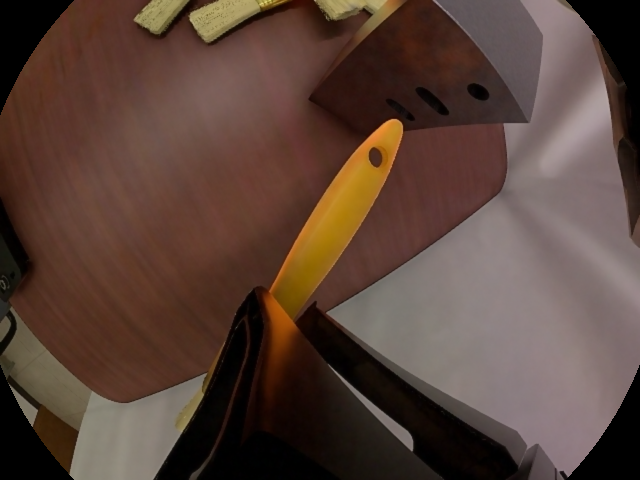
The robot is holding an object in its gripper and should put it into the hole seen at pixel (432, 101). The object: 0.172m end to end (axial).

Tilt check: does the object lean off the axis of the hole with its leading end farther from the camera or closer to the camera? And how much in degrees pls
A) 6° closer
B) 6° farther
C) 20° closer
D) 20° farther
B

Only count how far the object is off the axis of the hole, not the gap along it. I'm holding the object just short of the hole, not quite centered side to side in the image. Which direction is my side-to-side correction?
Rightward.

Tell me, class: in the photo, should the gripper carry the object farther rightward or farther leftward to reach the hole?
It should carry it farther rightward.

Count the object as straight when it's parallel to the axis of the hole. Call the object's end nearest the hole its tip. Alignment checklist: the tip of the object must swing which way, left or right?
left

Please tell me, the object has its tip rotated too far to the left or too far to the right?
Too far to the right.
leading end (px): (398, 121)
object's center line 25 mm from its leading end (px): (364, 175)
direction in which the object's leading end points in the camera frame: [0.53, -0.84, -0.05]
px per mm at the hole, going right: 2.6
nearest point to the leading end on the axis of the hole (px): (417, 133)
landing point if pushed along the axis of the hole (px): (414, 90)
